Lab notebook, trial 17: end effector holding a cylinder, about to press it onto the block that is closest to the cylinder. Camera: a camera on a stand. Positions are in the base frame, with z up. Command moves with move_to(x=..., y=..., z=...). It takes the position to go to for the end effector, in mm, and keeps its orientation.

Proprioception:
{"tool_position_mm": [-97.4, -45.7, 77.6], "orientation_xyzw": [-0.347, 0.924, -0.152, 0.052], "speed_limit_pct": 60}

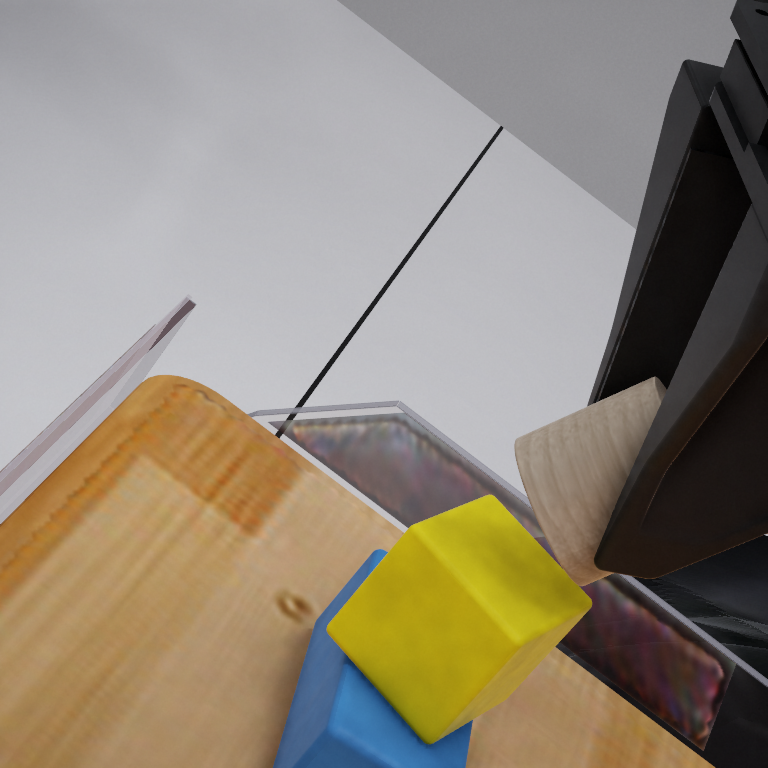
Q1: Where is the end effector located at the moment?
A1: [-97.4, -45.7, 77.6]
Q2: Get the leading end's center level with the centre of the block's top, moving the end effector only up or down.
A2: move_to(x=-97.4, y=-45.7, z=63.6)
